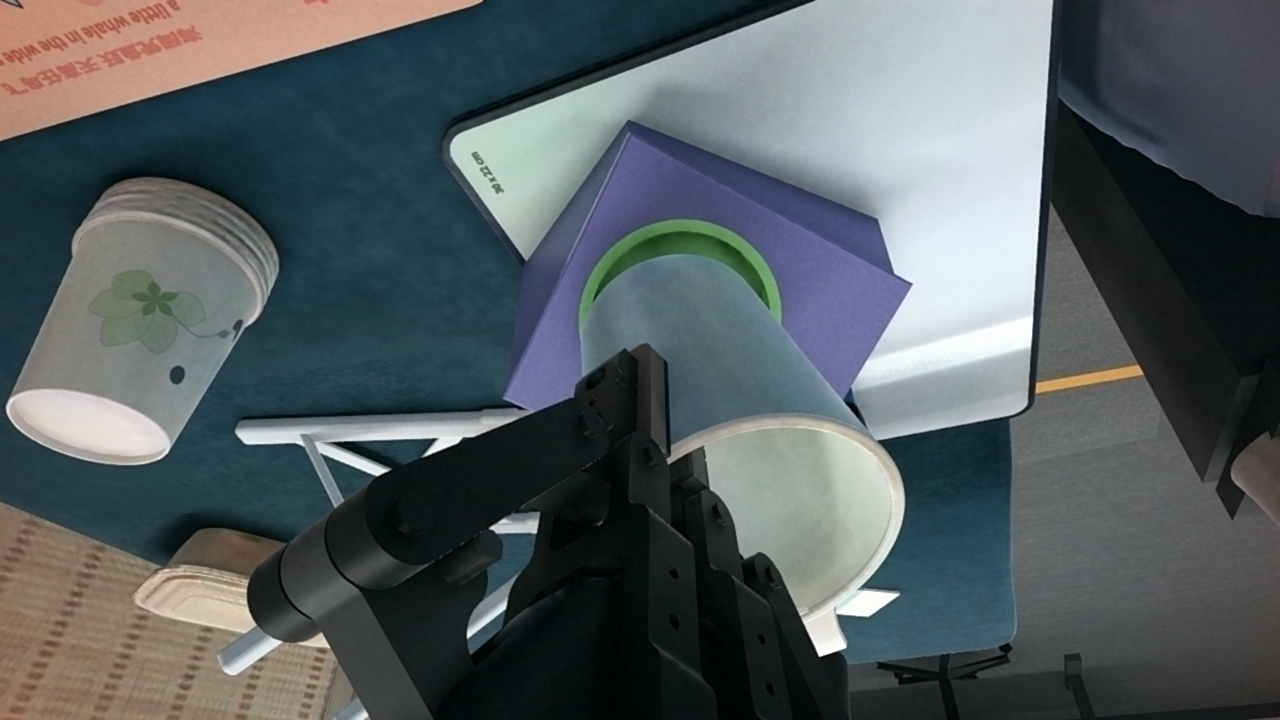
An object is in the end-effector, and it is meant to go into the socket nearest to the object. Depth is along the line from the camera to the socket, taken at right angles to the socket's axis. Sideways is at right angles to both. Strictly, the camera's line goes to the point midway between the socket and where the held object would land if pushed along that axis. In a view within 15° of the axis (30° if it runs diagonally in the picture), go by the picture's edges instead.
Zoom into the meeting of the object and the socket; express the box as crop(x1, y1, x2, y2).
crop(460, 190, 980, 710)
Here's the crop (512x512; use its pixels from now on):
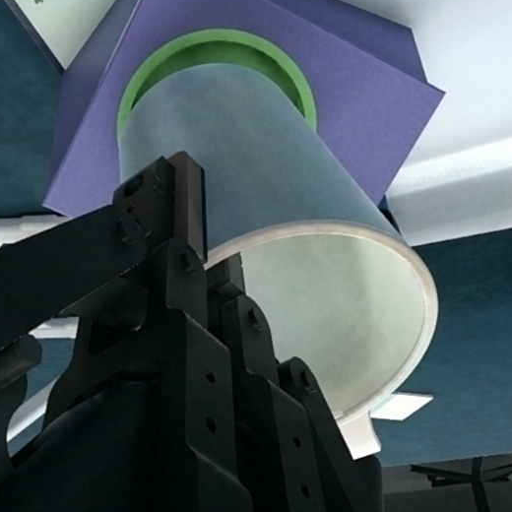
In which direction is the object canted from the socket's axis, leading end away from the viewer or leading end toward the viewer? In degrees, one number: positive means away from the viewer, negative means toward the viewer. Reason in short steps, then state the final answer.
Leading end at (208, 143)
50 mm back along its center line: (240, 227)
If it were straight, that would be at (227, 185)
The difference has a component of 46.3 px away from the viewer
At about 3.1 px/mm, that's 46.3 / 3.1 = 14.9 mm
Its rear end leans asin(14.9 / 50) = 17° that way, so its leading end points toward the viewer
=> -17
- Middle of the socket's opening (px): (217, 130)
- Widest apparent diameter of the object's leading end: 177 px
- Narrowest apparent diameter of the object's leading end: 148 px
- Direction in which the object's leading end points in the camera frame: [-0.16, -0.54, 0.82]
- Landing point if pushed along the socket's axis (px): (204, 136)
